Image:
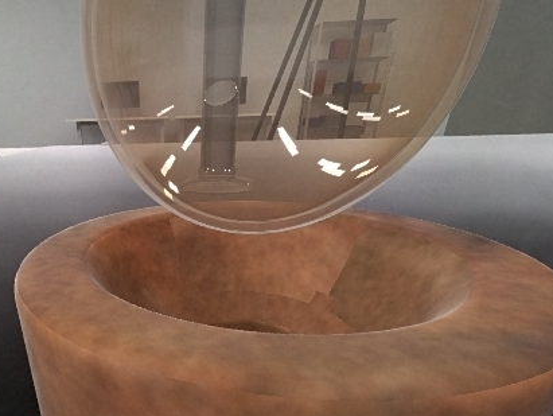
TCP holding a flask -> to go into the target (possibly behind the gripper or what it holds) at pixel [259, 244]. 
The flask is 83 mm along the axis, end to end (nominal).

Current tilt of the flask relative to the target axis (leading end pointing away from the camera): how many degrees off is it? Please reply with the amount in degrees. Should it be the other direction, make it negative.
-1.2

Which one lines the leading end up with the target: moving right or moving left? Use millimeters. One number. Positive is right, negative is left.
2.6

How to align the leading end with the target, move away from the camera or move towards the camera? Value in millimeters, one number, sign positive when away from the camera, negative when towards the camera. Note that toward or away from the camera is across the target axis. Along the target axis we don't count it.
-0.1

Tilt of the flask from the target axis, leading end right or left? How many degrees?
Left, 0.8 degrees

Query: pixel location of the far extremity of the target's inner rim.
(260, 208)

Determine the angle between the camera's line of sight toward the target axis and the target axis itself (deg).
73.3 degrees

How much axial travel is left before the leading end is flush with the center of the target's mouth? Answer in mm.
2.5 mm

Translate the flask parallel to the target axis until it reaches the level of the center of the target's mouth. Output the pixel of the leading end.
(243, 243)

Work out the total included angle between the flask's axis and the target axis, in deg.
1.4 degrees
